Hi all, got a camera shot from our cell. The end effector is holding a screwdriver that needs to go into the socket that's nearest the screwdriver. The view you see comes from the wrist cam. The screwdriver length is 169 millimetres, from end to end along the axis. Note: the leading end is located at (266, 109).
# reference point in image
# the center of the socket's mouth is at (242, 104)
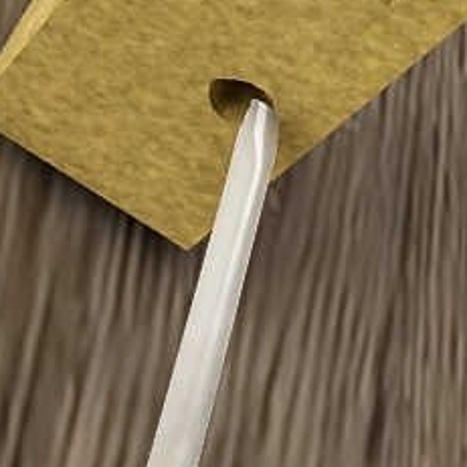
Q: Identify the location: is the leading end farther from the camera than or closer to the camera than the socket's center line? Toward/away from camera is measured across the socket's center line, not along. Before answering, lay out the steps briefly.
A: Leading end at (266, 109), socket at (242, 104)
Gap along the axis ≈ 0.8 mm
Pushed straight in, it lands at (268, 104)
Its miss has a component of 10.3 px closer to the camera
Scale that way ≈ 4.72 px/mm
Offset = 10.3 / 4.72 = 2.2 mm
Final answer: Closer
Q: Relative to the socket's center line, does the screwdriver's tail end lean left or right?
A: Right
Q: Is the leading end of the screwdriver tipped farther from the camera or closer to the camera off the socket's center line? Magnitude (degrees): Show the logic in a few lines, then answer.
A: If it were straight, the screwdriver would be seen about 52° from end-on
It's seen about 42° from end-on
Its tail end leans 52 - 42 = 10° closer to the camera, so its leading end points farther from the camera
Final answer: 10 degrees farther
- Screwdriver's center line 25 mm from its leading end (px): (230, 245)
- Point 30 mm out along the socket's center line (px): (159, 285)
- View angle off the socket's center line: 52 degrees
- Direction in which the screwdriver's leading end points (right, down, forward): [0.14, -0.62, 0.77]
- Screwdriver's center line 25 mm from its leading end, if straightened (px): (200, 259)
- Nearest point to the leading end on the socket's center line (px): (240, 108)
